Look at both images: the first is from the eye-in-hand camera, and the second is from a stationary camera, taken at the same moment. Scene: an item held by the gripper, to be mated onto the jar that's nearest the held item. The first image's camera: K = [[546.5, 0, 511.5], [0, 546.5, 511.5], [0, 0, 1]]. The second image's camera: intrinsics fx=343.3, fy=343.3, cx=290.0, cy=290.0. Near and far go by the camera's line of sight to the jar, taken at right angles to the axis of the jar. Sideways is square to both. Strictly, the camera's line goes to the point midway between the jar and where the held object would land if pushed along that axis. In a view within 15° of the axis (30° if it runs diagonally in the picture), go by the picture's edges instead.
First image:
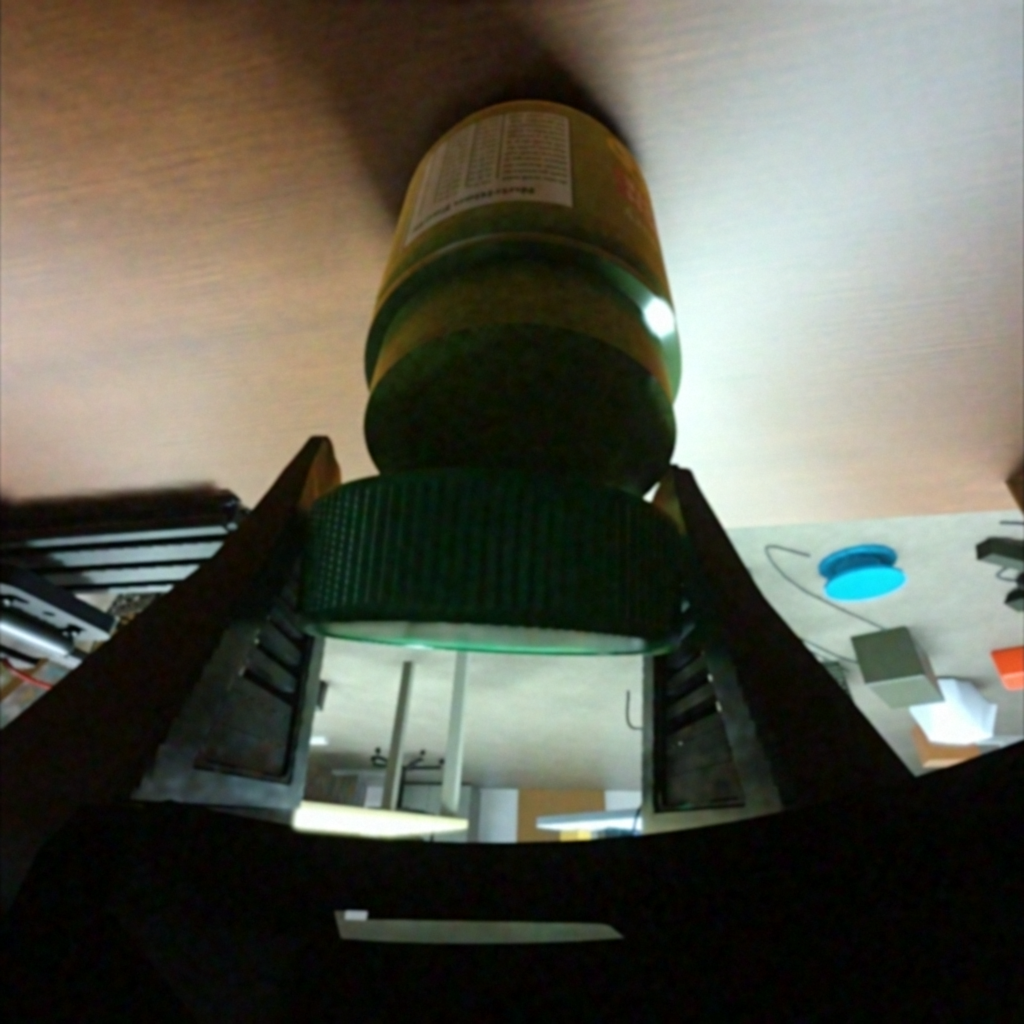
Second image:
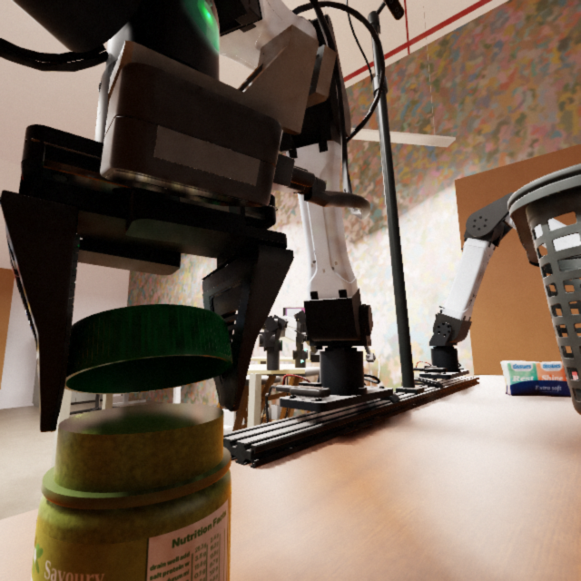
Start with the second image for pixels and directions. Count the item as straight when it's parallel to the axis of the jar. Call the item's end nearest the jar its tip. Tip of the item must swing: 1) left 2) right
1
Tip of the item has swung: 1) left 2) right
2
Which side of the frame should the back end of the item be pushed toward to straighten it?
Right
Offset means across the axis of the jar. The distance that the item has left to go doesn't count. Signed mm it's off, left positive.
-2 mm
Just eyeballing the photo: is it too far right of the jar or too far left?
It's too far right.
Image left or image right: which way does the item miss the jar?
Image right
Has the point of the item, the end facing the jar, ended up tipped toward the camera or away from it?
Toward the camera
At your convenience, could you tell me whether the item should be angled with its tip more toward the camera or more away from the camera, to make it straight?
Away
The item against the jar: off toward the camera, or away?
away
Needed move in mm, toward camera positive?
8 mm
